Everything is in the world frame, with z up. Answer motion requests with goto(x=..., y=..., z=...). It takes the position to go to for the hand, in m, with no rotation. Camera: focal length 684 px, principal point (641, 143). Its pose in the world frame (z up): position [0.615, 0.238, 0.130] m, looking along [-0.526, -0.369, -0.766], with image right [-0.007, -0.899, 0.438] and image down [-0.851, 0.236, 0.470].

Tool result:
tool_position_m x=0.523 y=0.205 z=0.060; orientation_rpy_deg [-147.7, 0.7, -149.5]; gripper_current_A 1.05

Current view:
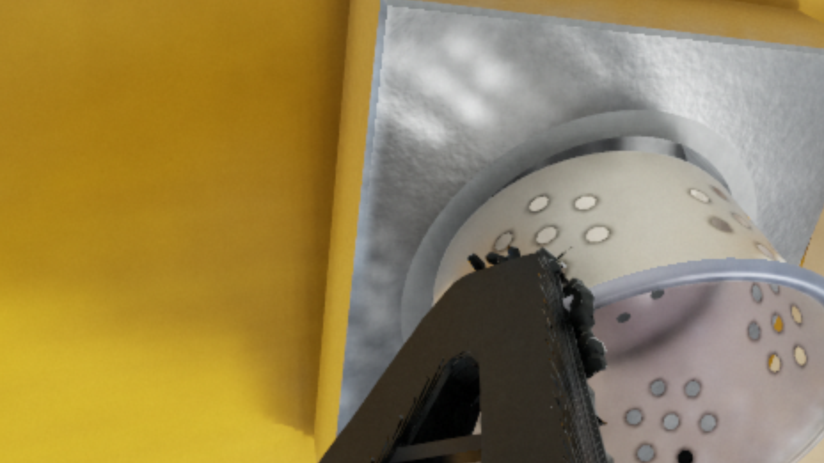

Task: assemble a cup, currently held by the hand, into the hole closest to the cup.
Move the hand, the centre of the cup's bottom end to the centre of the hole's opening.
goto(x=0.515, y=0.202, z=0.055)
